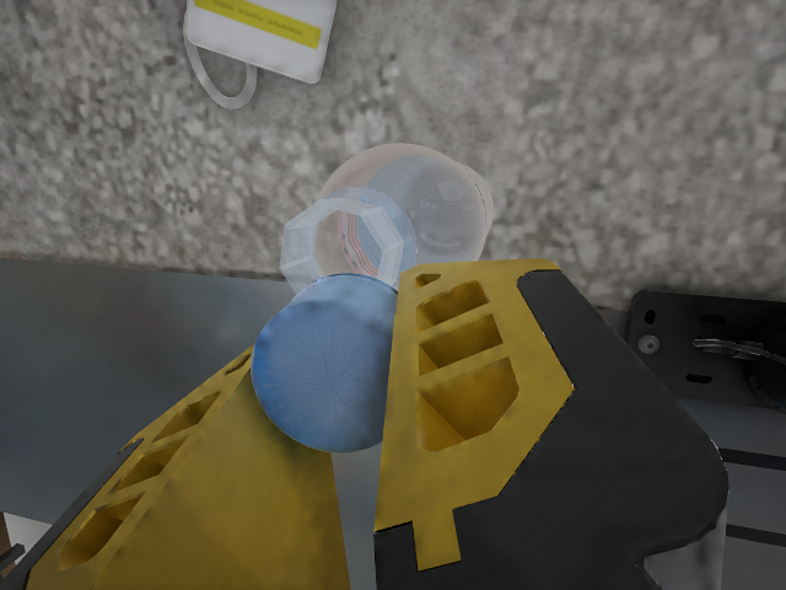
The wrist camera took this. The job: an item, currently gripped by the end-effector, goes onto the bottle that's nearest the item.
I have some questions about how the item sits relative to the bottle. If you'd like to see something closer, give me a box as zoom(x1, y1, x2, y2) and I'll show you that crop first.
zoom(130, 100, 610, 580)
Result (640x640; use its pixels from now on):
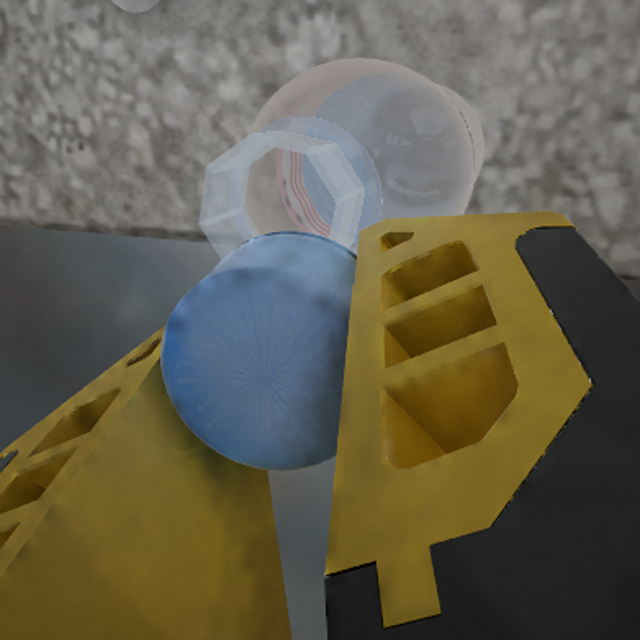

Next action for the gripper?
Tilt the item's rear end 4° left and 3° up in the image, pivoting on its leading end. Shift the item 6.1 mm left and 17.6 mm up in the image. Then slide it straight on.
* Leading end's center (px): (298, 323)
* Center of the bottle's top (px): (269, 213)
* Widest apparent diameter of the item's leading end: 194 px
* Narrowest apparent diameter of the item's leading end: 173 px
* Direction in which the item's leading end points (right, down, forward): [0.16, -0.29, 0.94]
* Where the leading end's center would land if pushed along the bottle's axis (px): (305, 315)
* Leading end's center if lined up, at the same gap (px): (260, 217)
